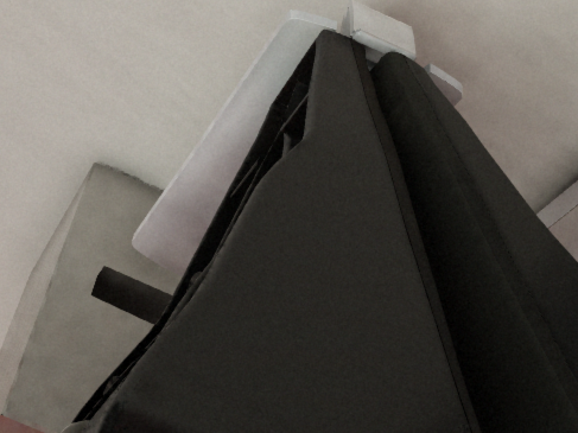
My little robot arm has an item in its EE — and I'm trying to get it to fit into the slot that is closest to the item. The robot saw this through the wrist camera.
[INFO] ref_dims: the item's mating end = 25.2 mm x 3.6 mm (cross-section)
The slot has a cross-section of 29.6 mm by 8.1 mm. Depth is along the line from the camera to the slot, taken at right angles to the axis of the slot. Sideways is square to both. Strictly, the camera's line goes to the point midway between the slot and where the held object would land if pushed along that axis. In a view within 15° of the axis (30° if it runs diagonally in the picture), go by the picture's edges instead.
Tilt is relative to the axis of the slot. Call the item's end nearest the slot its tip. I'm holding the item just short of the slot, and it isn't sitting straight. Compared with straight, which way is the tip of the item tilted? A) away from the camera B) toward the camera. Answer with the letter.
A
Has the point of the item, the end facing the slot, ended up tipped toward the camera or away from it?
Away from it
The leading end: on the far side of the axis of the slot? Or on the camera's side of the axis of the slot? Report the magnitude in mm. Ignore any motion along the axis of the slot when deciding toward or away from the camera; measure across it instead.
camera's side, 8.2 mm
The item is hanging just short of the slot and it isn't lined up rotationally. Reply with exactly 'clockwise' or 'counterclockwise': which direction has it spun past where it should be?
counterclockwise
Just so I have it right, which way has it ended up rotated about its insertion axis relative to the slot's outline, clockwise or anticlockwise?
Anticlockwise
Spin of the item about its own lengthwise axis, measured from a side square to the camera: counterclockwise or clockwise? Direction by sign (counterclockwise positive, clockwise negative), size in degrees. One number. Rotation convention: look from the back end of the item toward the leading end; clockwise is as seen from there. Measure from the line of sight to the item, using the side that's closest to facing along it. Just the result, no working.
23.6
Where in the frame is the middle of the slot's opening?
(163, 309)
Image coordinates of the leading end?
(191, 274)
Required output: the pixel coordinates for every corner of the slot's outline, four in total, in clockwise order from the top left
(100, 264), (232, 321), (226, 355), (90, 296)
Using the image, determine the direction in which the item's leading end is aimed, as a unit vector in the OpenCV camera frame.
[-0.36, 0.61, 0.71]
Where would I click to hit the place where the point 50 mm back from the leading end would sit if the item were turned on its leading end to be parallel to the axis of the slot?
(340, 92)
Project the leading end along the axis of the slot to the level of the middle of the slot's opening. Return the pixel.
(140, 336)
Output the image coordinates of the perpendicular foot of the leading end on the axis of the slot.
(214, 247)
